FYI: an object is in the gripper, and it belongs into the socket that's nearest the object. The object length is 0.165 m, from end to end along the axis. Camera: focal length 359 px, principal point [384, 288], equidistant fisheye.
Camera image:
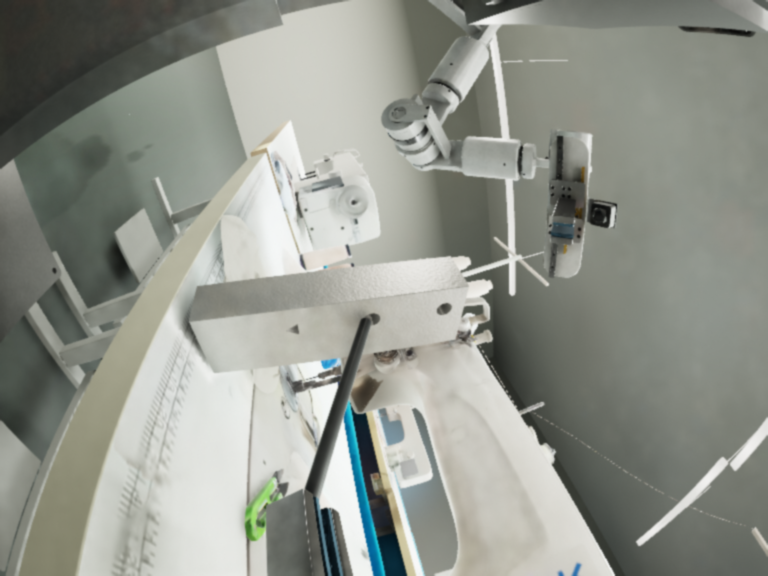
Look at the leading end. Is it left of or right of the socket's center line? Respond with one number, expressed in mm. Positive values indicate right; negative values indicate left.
-3.9
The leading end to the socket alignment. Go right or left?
Right
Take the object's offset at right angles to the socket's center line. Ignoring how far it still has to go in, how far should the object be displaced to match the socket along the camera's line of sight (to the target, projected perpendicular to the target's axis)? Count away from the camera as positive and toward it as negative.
+1.6 mm
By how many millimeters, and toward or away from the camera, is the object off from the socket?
1.6 mm toward the camera.
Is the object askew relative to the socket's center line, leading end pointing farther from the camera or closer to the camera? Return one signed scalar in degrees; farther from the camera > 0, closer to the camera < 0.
11
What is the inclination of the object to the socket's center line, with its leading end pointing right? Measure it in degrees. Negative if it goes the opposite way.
21
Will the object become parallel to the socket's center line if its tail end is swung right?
Yes
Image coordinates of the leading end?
[365, 322]
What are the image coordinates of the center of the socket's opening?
[371, 319]
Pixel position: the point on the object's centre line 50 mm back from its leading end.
[346, 384]
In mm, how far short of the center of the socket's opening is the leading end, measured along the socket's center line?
2.3 mm
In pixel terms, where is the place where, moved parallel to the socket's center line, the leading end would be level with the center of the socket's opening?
[365, 319]
